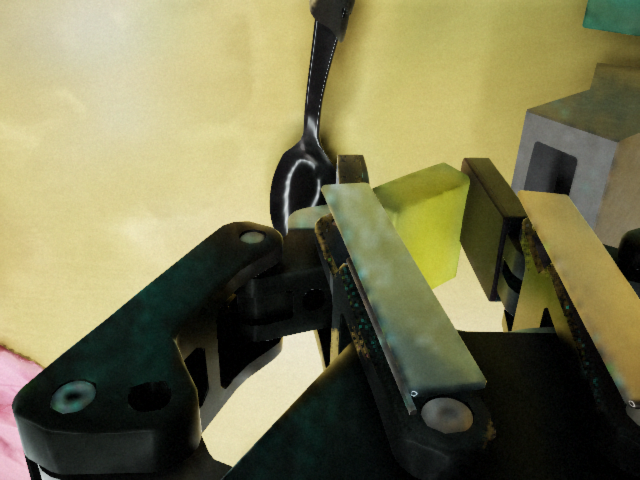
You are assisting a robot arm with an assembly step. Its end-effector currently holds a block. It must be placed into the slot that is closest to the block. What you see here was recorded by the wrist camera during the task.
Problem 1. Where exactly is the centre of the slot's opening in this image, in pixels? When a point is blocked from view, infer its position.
[542, 204]
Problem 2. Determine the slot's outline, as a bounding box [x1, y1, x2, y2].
[511, 140, 578, 265]
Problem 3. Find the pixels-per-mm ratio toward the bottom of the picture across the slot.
3.5
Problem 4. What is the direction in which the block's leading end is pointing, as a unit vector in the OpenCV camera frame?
[0.78, -0.34, 0.52]
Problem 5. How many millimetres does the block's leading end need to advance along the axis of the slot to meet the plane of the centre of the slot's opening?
28 mm
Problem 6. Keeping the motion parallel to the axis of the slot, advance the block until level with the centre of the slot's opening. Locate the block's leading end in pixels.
[513, 192]
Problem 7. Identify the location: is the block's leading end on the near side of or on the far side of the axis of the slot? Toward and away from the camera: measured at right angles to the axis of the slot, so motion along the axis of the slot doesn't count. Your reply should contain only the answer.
Far side
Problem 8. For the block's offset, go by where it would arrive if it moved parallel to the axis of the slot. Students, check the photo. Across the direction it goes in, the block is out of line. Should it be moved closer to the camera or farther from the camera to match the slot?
Closer
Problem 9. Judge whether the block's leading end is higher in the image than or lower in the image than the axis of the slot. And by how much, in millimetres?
7 mm higher
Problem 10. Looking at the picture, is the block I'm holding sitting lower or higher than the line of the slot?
higher
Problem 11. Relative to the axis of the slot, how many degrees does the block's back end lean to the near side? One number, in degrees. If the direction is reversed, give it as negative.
-1
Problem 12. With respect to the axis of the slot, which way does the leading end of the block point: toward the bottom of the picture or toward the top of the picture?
Up
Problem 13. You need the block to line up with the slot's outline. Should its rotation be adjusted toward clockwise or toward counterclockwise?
It should be adjusted toward counterclockwise.
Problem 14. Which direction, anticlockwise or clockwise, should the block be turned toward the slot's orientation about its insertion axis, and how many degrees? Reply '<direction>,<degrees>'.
anticlockwise,2
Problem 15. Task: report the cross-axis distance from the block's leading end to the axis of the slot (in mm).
10
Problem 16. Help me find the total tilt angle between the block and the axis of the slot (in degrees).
2
